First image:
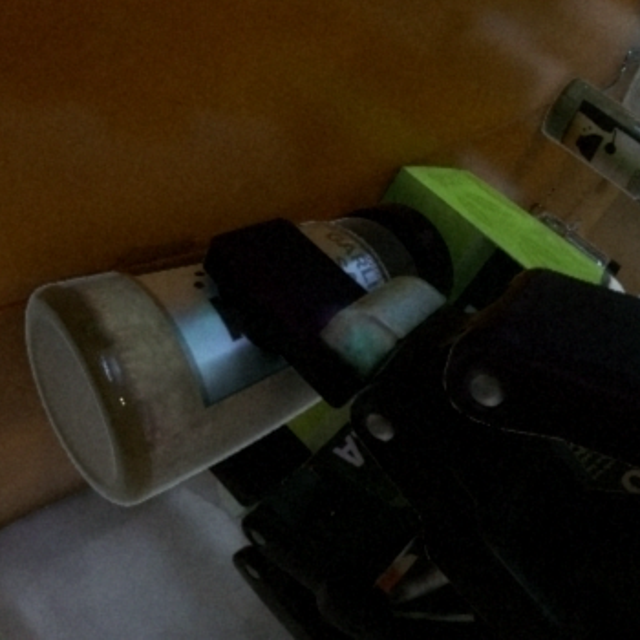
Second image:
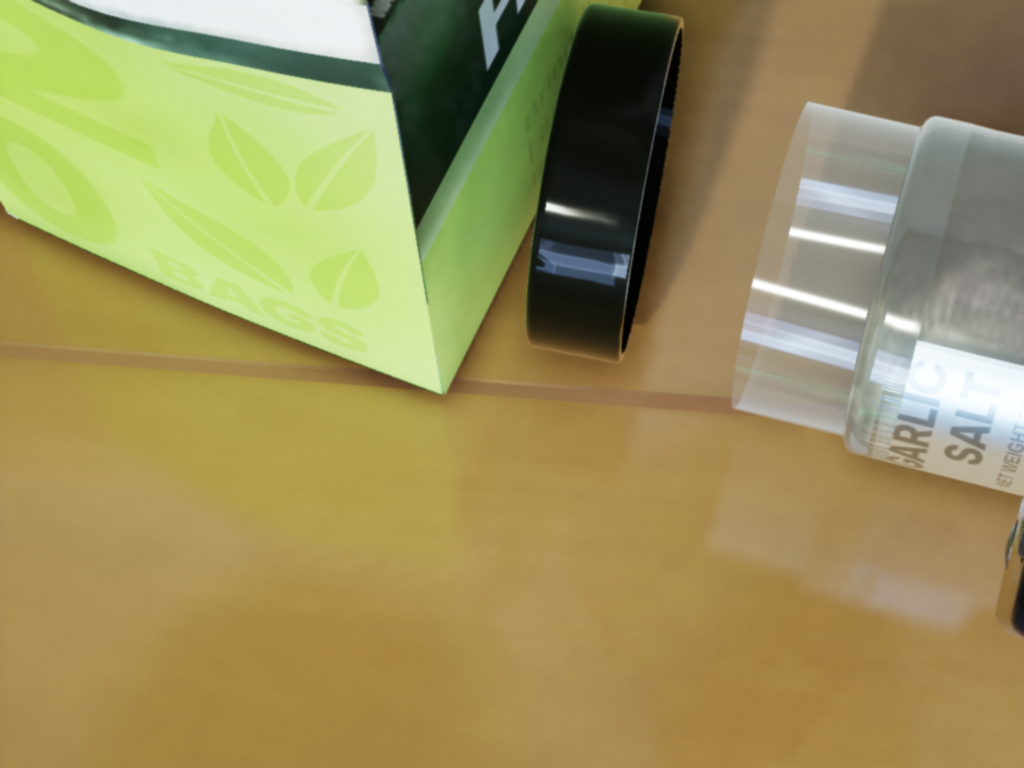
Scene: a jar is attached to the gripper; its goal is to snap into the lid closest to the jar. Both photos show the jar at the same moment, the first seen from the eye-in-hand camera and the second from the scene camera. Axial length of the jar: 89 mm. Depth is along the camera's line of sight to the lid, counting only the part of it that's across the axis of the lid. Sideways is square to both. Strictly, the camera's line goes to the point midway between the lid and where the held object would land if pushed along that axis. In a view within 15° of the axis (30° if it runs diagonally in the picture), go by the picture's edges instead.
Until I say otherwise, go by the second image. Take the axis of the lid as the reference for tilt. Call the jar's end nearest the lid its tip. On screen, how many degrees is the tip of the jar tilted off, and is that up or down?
3°, up
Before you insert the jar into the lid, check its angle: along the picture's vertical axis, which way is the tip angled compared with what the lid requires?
Up
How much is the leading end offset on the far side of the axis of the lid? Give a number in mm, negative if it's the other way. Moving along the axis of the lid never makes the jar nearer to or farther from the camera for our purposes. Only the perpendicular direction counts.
-7.3
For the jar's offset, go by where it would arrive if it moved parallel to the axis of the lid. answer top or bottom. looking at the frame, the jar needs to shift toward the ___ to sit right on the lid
top
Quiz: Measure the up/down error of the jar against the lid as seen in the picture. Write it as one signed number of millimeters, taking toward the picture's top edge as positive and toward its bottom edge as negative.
-5.3 mm
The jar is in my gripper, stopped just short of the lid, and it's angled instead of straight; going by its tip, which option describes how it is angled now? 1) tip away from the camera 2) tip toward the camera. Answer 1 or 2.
1
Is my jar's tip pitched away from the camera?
Yes.
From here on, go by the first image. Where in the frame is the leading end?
[360, 283]
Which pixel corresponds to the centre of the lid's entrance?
[375, 275]
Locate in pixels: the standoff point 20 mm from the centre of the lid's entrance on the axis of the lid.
[333, 295]
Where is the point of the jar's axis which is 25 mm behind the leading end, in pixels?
[303, 310]
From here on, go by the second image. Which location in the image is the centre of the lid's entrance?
[652, 192]
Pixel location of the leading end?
[771, 256]
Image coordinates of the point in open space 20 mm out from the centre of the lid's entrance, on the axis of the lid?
[805, 219]
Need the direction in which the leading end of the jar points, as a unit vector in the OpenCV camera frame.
[-0.95, -0.24, 0.17]
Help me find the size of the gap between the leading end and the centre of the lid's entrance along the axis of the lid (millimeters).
16.6
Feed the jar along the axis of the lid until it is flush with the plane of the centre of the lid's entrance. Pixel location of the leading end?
[641, 233]
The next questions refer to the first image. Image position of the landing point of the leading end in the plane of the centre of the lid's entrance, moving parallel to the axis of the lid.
[394, 266]
